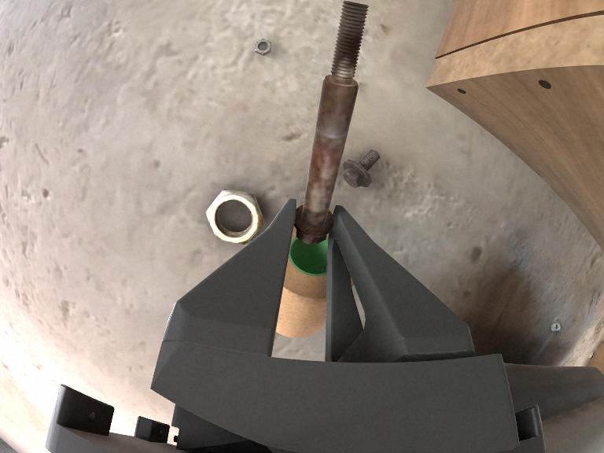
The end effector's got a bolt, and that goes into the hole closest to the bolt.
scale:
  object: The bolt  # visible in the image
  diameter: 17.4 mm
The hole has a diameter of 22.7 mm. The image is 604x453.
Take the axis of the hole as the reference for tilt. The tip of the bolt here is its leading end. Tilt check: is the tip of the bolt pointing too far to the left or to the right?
right
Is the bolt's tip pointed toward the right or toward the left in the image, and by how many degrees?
Toward the right, 4°
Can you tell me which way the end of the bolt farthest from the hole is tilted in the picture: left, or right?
Left
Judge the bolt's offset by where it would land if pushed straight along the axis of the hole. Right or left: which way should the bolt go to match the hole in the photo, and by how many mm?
Right, 4 mm
